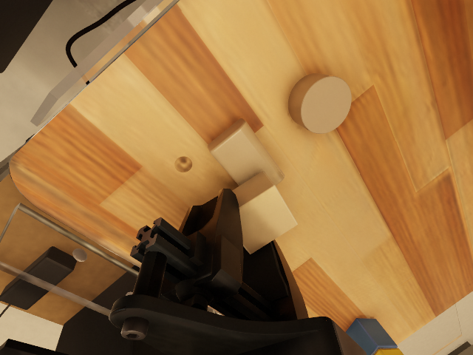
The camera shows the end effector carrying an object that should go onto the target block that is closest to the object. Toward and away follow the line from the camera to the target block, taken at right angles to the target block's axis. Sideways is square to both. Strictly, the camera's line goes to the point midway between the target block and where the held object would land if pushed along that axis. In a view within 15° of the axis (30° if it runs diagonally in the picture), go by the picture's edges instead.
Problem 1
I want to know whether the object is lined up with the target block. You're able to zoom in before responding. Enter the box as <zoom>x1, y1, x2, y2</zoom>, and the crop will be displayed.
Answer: <zoom>140, 90, 380, 330</zoom>
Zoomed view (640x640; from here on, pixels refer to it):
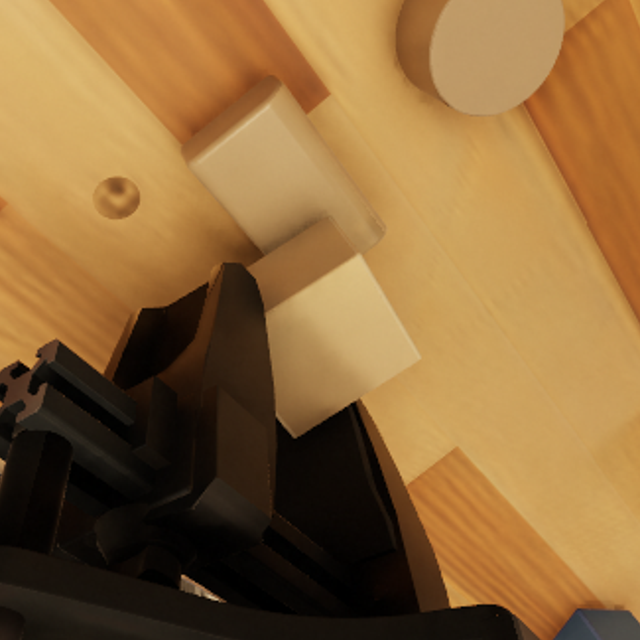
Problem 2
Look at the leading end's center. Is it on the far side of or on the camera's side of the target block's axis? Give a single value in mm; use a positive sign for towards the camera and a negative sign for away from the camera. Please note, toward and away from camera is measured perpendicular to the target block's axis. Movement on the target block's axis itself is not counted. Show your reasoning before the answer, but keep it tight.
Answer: Leading end at (297, 302), target block at (294, 205)
Gap along the axis ≈ 2.1 mm
Pushed straight on, it lands at (294, 297)
Its miss has a component of 75.9 px away from the camera
Scale that way ≈ 4.23 px/mm
Offset = 75.9 / 4.23 = 17.9 mm
=> -17.9
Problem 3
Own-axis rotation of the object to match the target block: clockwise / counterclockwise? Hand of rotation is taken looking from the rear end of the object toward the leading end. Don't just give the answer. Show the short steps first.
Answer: Across its leading end, its midline runs from (236, 342) to (359, 262)
Matched to the target block, that would run from (240, 346) to (356, 257)
So it's rolled about 6° clockwise
=> Counterclockwise
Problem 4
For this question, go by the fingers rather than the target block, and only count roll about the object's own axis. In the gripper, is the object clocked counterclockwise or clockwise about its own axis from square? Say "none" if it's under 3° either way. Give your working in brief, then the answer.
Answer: Across its leading end, its midline runs from (236, 342) to (359, 262)
Square in the fingers, that would run from (240, 346) to (356, 257)
So it's rolled about 6° clockwise
=> Clockwise
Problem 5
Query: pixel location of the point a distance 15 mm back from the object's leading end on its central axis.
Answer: (322, 347)
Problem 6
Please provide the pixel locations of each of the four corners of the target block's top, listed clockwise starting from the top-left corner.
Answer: (186, 166), (279, 89), (388, 239), (307, 302)
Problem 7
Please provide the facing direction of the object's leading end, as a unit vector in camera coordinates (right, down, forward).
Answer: [-0.25, -0.45, 0.86]
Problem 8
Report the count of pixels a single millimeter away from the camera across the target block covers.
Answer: 4.5
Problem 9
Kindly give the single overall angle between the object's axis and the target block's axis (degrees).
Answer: 1°
